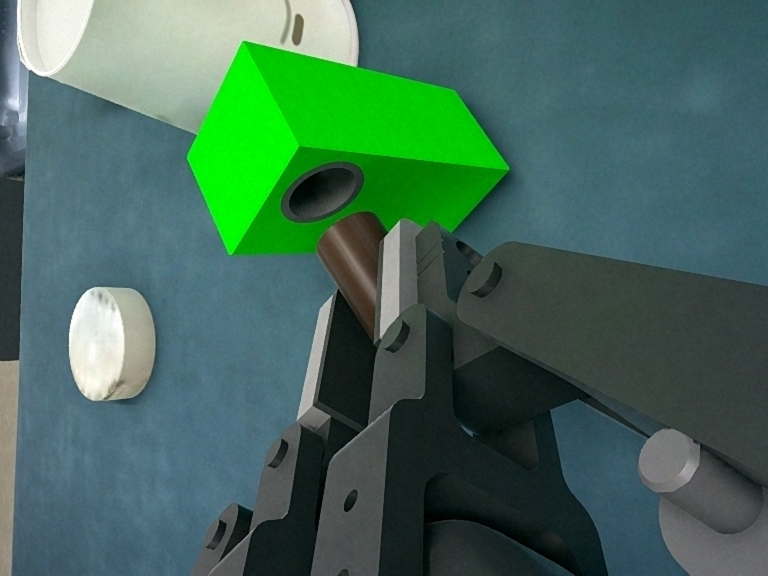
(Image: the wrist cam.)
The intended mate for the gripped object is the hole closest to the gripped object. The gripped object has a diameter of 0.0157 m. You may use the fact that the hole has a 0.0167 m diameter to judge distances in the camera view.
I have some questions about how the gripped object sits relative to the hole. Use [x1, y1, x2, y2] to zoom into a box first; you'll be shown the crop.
[200, 140, 420, 360]
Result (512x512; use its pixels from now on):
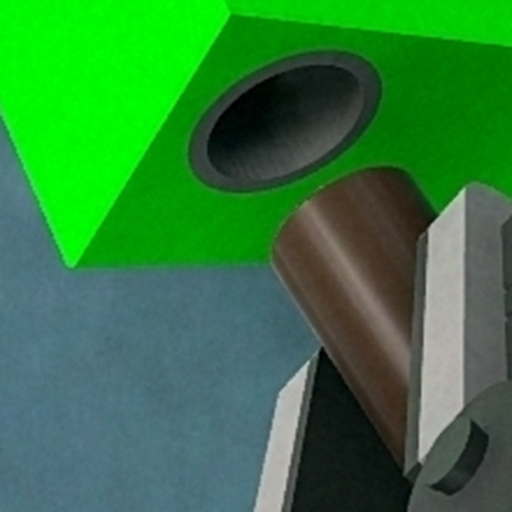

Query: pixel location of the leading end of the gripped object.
(343, 222)

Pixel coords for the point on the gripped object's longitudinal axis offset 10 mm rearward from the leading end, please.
(395, 302)

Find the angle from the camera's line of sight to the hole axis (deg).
57°

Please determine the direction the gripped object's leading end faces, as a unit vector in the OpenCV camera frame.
[-0.50, -0.77, 0.40]

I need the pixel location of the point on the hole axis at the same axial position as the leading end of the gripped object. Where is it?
(342, 228)

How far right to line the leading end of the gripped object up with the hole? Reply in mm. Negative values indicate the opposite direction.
-0.4

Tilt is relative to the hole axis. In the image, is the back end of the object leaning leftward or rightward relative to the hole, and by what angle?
Rightward, 4°

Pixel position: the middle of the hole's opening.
(286, 124)

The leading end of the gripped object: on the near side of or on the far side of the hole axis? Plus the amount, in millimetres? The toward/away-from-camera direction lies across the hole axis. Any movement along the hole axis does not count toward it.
Near side, 1.0 mm

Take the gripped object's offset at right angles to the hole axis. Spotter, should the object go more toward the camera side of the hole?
No

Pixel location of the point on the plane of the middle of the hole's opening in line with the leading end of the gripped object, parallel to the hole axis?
(287, 118)

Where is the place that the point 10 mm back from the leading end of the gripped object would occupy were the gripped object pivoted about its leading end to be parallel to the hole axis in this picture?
(388, 307)
